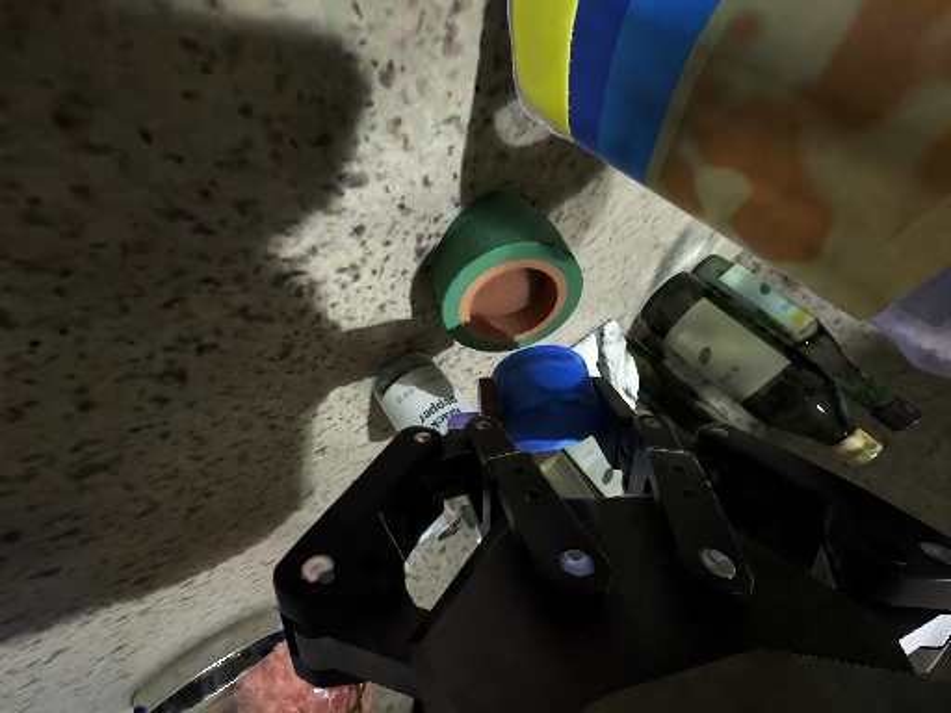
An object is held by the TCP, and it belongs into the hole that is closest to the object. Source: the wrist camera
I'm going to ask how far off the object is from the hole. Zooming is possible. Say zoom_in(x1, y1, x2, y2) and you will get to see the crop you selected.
zoom_in(470, 230, 700, 460)
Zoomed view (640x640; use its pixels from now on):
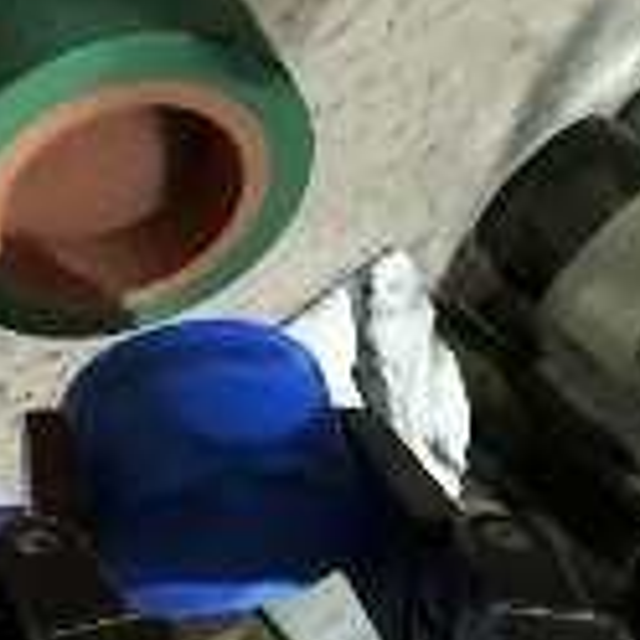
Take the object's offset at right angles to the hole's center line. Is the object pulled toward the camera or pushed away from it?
pushed
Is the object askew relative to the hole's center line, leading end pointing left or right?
Right
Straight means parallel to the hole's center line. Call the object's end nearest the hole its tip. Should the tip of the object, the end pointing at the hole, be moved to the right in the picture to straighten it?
No
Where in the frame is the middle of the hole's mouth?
(121, 209)
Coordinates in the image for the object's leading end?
(189, 400)
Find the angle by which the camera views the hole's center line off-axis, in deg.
47°
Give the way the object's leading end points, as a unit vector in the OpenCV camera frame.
[-0.06, -0.78, 0.62]
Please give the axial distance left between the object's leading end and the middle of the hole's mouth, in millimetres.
33.2 mm
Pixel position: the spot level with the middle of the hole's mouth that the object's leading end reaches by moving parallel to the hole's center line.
(131, 251)
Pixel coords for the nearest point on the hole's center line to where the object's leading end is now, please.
(181, 361)
